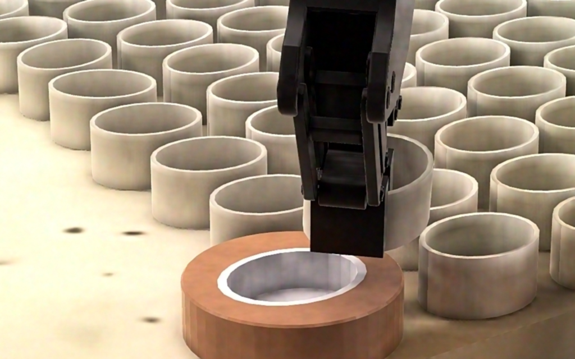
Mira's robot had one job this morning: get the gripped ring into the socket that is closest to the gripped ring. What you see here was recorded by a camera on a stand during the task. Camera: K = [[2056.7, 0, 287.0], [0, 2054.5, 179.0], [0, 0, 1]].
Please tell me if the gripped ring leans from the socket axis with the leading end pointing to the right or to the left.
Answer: left
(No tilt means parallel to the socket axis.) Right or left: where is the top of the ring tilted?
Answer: right
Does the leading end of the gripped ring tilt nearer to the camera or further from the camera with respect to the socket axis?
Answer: further
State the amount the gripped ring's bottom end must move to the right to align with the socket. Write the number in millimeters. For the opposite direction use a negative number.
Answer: -19
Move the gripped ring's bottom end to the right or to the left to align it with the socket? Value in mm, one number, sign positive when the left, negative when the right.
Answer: 19
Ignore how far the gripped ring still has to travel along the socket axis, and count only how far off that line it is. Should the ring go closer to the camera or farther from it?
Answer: Closer
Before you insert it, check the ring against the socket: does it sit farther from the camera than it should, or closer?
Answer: Farther
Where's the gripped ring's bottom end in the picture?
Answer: (366, 221)
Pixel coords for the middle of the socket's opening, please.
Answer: (292, 275)
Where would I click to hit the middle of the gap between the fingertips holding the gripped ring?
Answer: (350, 243)
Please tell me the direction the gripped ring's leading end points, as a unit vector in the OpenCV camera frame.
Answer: [-0.03, 0.82, 0.57]
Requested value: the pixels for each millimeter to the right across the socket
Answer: 3.9
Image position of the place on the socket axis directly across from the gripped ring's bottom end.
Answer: (291, 231)
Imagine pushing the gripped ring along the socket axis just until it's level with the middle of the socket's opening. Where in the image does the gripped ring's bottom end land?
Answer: (365, 264)
